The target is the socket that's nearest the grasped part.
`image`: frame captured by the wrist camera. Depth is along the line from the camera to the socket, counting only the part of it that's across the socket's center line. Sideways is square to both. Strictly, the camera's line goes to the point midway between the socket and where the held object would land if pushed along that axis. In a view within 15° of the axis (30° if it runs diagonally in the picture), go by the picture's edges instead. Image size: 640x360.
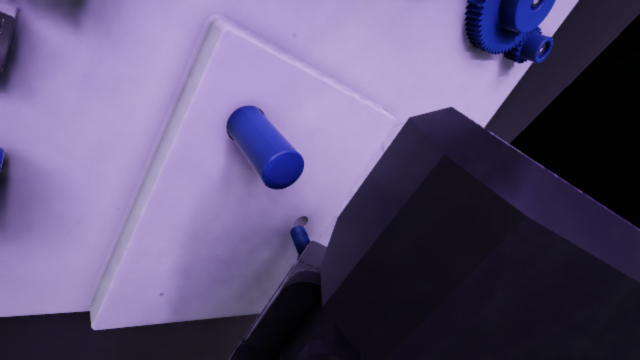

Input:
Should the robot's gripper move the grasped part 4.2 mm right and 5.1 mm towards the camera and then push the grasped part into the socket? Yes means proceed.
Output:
No. That move goes the wrong way. Swing the grasped part's tail end 8° right and 8° away from the camera, pivoting on its leading end. Shift the grasped part 4.2 mm right and 5.1 mm away from the camera. Then push it straight in.
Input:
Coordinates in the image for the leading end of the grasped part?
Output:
(297, 230)
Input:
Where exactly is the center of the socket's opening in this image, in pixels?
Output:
(301, 222)
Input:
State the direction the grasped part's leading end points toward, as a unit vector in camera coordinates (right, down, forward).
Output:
[-0.34, -0.54, 0.77]
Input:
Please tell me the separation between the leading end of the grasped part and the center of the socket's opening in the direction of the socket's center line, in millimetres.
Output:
7.0 mm
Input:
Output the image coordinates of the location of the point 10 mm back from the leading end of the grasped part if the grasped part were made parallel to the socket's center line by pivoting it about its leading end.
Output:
(306, 243)
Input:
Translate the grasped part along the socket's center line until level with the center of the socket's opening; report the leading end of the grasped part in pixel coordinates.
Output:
(291, 222)
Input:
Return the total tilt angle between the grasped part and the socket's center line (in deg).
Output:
11°
